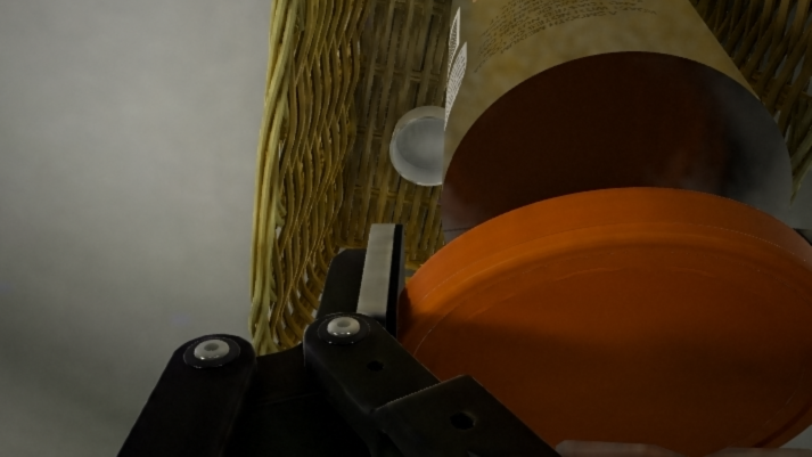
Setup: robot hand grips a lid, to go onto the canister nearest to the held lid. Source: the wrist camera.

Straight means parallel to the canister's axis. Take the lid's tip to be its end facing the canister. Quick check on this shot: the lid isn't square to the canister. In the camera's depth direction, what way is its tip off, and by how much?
Toward the camera, 12°
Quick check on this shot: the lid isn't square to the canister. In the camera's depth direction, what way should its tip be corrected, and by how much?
Away from the camera, 12°
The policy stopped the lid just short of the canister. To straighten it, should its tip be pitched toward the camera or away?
Its tip should be pitched away from the camera.
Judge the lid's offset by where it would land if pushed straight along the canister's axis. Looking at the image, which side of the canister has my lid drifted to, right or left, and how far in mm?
Left, 8 mm
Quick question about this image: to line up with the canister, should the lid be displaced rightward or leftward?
It should be displaced rightward.
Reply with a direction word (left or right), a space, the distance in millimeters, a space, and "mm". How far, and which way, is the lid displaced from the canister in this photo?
left 8 mm
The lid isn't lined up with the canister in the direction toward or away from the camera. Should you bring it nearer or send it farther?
Nearer
